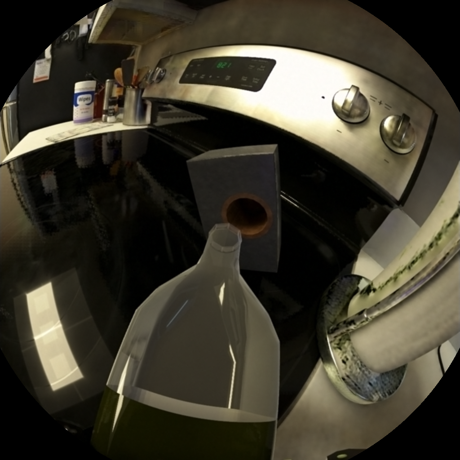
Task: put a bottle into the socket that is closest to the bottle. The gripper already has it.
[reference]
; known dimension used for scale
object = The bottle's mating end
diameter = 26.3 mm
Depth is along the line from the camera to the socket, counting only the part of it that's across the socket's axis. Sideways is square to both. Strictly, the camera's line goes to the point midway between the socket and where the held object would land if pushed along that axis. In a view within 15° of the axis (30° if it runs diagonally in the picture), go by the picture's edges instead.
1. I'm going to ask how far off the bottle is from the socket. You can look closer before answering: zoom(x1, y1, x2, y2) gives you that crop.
zoom(110, 140, 330, 360)
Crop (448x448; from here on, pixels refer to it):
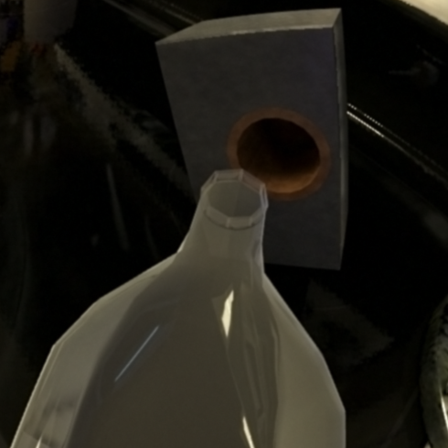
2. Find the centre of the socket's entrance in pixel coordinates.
(277, 157)
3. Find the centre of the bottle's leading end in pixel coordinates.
(234, 195)
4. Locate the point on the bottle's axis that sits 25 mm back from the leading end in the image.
(224, 244)
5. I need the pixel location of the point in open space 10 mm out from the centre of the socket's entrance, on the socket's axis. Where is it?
(270, 172)
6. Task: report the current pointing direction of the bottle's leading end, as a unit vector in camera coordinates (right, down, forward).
[0.12, -0.60, 0.79]
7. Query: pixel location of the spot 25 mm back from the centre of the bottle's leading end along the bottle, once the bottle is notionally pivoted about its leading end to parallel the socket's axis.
(210, 240)
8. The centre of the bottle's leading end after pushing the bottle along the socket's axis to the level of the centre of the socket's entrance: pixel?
(240, 186)
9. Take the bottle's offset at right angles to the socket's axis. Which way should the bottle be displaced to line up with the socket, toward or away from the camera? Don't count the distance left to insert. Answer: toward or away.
toward
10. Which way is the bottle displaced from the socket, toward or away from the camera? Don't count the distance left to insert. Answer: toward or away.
away
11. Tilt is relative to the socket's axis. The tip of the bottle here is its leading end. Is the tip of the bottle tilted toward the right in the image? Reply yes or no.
no
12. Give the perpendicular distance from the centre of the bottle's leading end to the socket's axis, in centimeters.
2.1
